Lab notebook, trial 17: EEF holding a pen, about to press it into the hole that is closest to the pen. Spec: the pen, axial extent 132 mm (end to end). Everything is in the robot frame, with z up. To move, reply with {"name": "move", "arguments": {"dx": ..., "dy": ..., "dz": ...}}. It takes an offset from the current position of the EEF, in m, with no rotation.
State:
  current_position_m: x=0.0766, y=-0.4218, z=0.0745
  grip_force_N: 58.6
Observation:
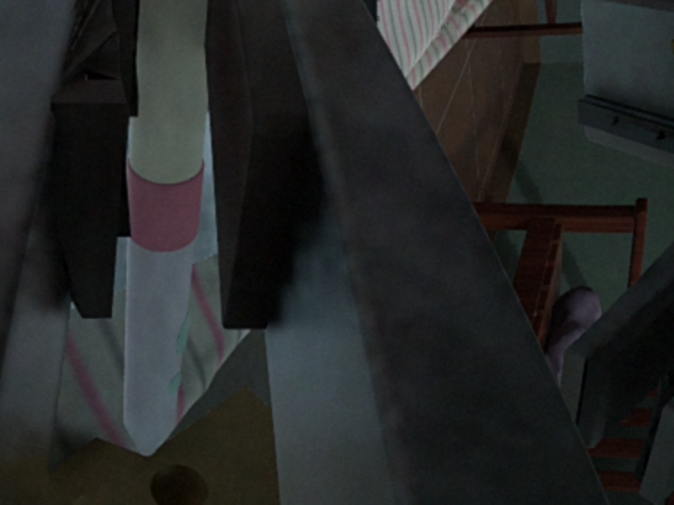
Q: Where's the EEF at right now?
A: x=0.0766, y=-0.4218, z=0.0745
